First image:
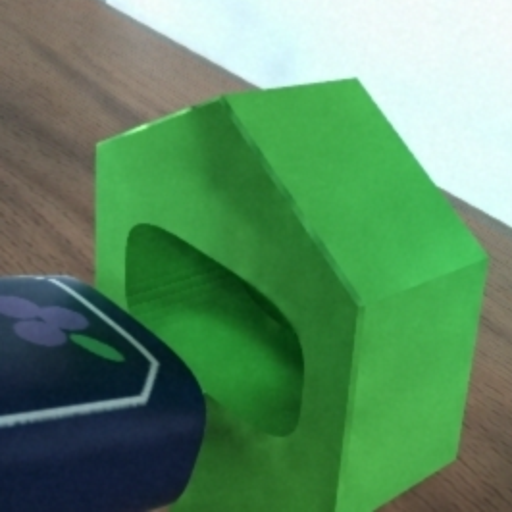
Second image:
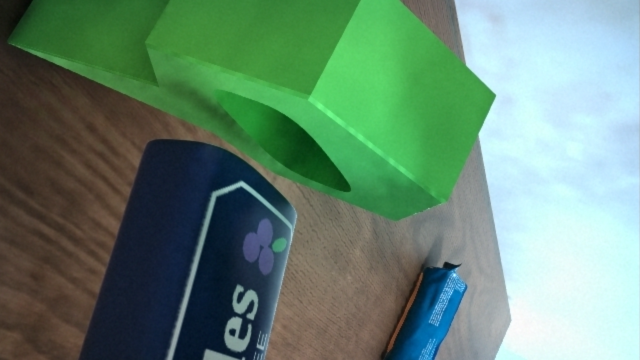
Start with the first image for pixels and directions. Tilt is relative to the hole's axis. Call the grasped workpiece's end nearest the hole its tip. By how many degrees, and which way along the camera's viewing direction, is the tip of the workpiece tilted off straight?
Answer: 9° away from the camera
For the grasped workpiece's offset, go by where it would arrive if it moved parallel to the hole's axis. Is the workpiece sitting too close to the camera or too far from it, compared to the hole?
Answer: Too far
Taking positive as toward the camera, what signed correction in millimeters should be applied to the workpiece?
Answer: +6.3 mm
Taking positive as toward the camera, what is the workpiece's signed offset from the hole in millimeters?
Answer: -6.3 mm
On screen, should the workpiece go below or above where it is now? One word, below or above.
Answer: above
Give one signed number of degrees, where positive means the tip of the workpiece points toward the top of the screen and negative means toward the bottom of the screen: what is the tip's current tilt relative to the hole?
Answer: -12
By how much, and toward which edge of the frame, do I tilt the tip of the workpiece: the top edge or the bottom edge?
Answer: 12° toward the top edge
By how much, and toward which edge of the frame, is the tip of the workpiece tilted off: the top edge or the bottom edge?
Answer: 12° toward the bottom edge
